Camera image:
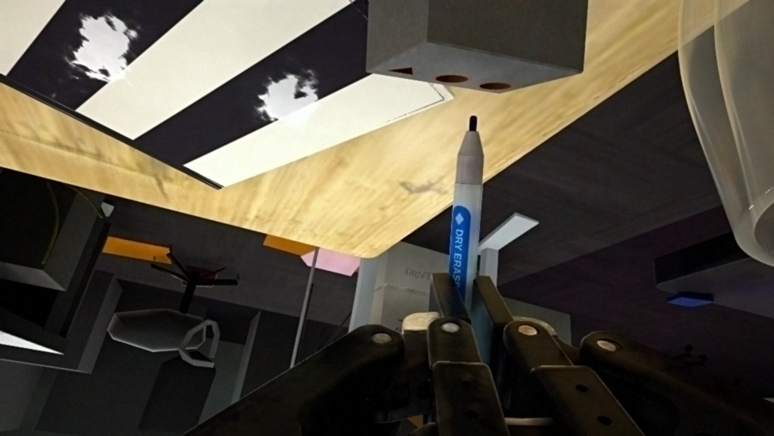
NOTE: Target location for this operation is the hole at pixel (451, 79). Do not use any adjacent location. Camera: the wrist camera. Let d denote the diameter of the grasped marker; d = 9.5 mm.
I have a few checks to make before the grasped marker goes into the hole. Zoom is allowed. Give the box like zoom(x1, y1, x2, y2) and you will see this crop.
zoom(370, 50, 570, 250)
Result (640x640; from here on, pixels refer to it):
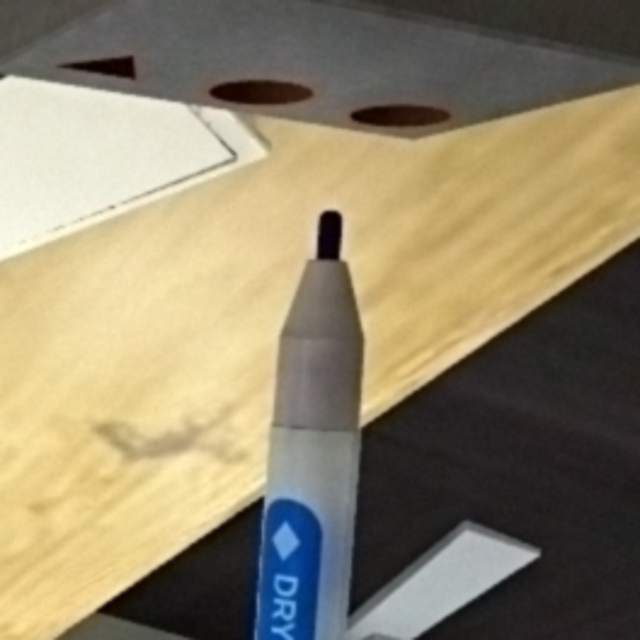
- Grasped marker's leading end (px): (331, 210)
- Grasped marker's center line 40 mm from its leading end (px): (304, 593)
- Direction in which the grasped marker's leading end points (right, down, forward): [0.04, -0.99, -0.17]
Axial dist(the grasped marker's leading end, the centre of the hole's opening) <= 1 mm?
No
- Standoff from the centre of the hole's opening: 11.7 mm
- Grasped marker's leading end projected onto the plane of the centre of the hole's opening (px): (337, 94)
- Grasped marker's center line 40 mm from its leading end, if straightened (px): (309, 599)
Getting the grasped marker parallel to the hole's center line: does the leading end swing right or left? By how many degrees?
Left, 1°
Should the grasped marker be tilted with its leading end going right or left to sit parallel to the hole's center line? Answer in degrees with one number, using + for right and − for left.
-1
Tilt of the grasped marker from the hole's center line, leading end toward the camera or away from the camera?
Toward
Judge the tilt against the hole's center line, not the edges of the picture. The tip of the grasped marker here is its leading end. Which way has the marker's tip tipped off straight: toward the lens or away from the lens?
Toward the lens, by 6°.
